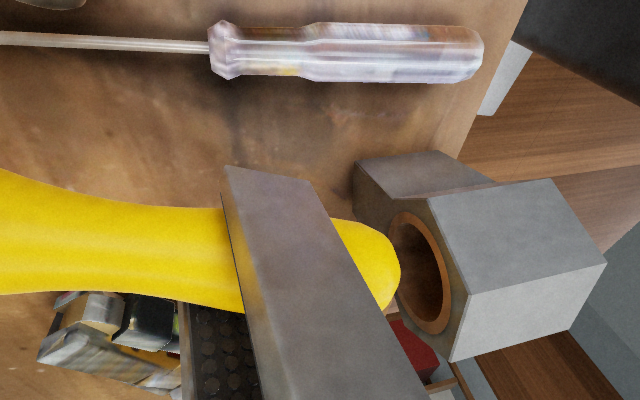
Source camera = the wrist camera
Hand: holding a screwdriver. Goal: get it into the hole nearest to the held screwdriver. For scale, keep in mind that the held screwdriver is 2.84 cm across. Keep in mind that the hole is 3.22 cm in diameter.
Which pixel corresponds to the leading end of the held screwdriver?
(384, 272)

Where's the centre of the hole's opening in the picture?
(413, 271)

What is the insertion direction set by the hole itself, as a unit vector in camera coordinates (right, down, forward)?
[0.97, -0.15, 0.21]

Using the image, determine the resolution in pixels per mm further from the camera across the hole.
1.3

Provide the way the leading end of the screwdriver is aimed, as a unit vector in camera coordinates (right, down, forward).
[0.85, 0.18, 0.50]

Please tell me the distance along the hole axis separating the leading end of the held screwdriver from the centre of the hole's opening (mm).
10.6 mm

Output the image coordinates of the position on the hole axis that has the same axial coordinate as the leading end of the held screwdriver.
(383, 277)

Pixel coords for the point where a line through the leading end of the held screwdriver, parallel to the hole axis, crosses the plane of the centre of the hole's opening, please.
(414, 266)

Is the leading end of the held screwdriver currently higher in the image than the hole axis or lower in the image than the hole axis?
Higher

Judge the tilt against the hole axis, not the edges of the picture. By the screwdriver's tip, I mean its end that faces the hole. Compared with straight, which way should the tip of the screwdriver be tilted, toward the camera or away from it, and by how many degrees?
Toward the camera, 24°

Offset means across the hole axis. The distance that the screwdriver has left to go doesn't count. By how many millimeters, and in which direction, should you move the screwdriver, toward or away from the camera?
1.5 mm away from the camera

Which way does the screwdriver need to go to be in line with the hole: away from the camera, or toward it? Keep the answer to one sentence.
It needs to go away from the camera.

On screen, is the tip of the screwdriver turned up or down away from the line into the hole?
down
